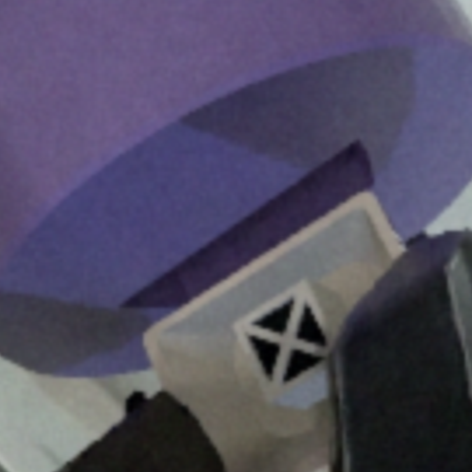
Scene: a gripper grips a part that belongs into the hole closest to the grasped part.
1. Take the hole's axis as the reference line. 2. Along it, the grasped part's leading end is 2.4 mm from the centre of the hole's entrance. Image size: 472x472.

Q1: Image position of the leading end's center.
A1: (272, 273)

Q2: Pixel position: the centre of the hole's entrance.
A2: (258, 237)

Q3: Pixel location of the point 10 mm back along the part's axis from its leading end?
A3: (320, 375)

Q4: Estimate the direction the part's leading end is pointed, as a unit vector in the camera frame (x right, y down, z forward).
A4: [-0.40, -0.86, 0.32]

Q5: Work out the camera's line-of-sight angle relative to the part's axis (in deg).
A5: 68

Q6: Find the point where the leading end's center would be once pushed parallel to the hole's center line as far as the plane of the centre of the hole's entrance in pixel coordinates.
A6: (261, 250)

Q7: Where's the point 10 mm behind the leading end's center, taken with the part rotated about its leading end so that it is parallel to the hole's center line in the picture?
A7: (324, 374)

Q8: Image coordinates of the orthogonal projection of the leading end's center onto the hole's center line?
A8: (271, 260)

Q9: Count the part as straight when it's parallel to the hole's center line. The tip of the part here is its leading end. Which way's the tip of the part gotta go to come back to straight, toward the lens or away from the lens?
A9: Toward

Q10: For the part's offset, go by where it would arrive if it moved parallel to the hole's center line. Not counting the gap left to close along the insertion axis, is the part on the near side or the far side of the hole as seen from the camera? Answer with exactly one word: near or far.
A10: far

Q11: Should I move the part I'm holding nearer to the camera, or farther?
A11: I should move it nearer.

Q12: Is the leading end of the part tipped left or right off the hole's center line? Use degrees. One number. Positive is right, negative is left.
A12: 2

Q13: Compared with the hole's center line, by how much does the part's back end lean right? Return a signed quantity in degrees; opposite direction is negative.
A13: -2

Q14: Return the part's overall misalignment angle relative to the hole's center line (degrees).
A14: 3
